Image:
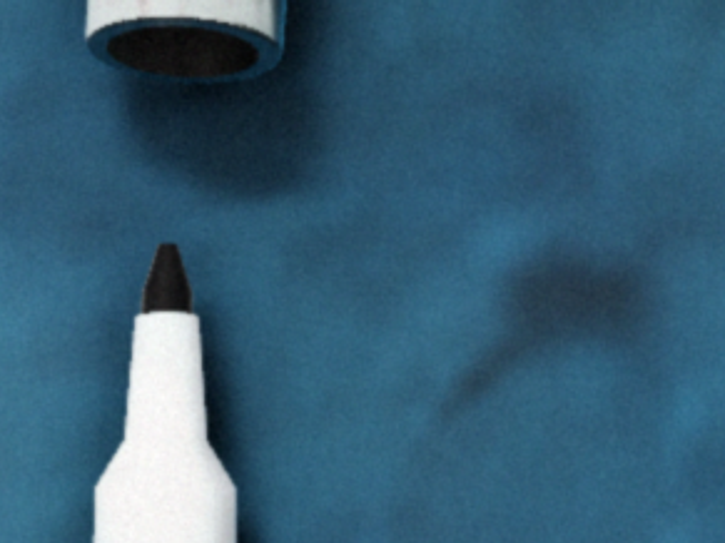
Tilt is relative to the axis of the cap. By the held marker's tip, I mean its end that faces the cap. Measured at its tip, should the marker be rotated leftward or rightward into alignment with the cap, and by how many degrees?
Rightward, 4°
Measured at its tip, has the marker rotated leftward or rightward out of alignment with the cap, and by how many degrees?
Leftward, 4°
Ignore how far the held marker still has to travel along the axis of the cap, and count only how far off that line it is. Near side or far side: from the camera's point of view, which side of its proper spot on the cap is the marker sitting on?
Far side
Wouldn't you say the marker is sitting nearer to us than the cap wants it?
No
